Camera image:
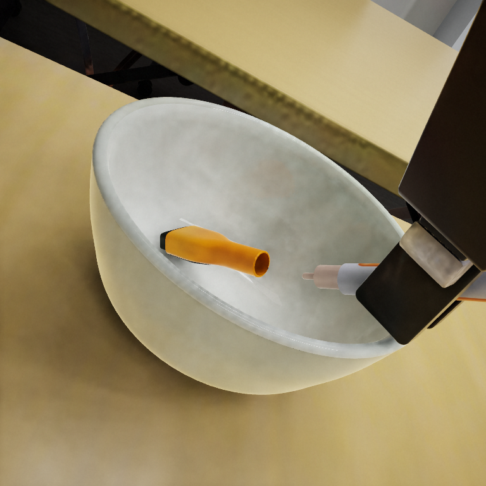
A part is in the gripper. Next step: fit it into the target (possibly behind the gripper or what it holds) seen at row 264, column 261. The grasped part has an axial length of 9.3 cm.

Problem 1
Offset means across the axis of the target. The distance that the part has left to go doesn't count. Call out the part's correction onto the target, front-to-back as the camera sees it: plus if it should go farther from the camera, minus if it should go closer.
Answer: +3 mm
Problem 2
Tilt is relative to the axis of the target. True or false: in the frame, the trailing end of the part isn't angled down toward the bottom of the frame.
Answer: True
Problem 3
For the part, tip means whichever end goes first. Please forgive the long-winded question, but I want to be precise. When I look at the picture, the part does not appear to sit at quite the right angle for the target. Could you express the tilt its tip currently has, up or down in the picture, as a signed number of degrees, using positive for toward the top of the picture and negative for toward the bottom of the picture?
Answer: -12°
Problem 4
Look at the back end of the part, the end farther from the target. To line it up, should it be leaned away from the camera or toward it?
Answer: Away
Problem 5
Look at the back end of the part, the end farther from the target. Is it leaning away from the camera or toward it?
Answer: Toward it
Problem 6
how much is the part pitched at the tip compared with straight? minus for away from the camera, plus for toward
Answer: -6°
